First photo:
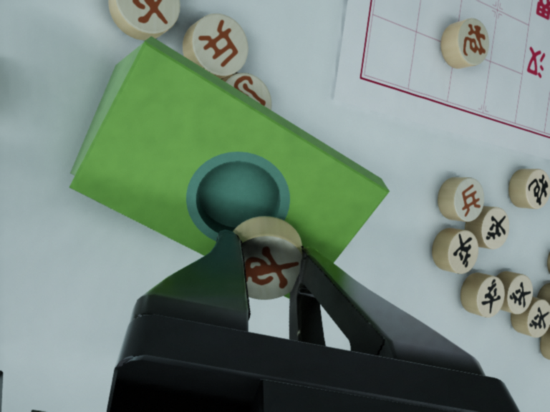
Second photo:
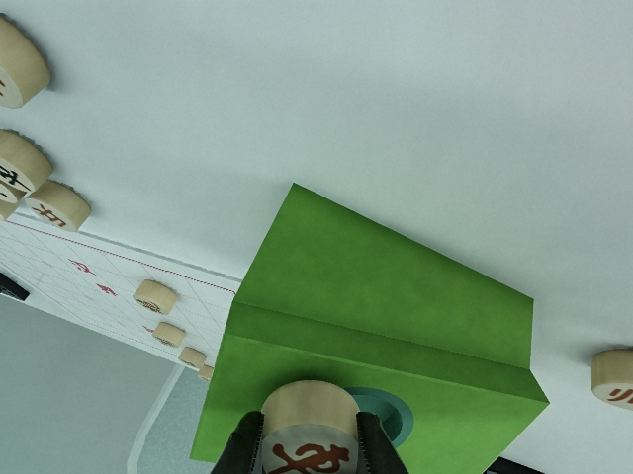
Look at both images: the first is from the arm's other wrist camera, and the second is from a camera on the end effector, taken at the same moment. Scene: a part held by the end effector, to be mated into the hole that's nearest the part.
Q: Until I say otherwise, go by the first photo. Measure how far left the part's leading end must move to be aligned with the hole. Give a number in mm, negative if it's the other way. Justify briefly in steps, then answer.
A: Leading end at (264, 246), hole at (238, 200)
Gap along the axis ≈ 4.4 mm
Pushed straight in, it lands at (263, 240)
Its miss has a component of 24.6 px right
Scale that way ≈ 3.02 px/mm
Offset = 24.6 / 3.02 = 8.1 mm
Answer: +8.1
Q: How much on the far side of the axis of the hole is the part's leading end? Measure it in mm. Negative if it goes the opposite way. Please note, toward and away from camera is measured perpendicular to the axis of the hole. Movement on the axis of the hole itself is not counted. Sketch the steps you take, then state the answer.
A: The first photo: leading end at (264, 246), hole at (238, 200)
The second photo: leading end at (310, 414), hole at (352, 427)
Let g be the gap along the axis, d the offset away from the first photo's camera, and s the offset to the right in the first photo
s ≈ 8.1 mm
In the first photo it looks 14.9 mm out along the axis: 0.41 g + 0.91 d - 0.05 s = 14.9
In the second photo it looks -3.7 mm out along the axis: 0.84 g - 0.54 d + 0.08 s = -3.7
Solving: g = 4.4 mm, d = 14.8 mm
Answer: +14.8
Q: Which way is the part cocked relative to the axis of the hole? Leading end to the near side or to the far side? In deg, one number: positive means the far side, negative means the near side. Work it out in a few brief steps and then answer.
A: Leading end at (264, 246)
10 mm back along its center line: (265, 264)
If it were straight, that would be at (265, 262)
The difference has a component of 2.2 px to the far side
At about 2.74 px/mm, that's 2.2 / 2.74 = 0.8 mm
Its back end leans asin(0.8 / 10) = 5° that way, so its leading end points to the near side
Answer: -5
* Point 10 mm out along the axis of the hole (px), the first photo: (237, 214)
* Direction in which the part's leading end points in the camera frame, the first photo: [-0.06, -0.49, 0.87]
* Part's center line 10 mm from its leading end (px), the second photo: (309, 451)
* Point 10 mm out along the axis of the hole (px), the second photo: (356, 463)
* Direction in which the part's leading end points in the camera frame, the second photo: [0.01, -0.44, 0.90]
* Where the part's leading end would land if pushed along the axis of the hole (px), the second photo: (310, 399)
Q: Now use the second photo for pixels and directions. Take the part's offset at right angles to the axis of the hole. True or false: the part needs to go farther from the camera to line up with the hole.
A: True
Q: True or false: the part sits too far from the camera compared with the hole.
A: False
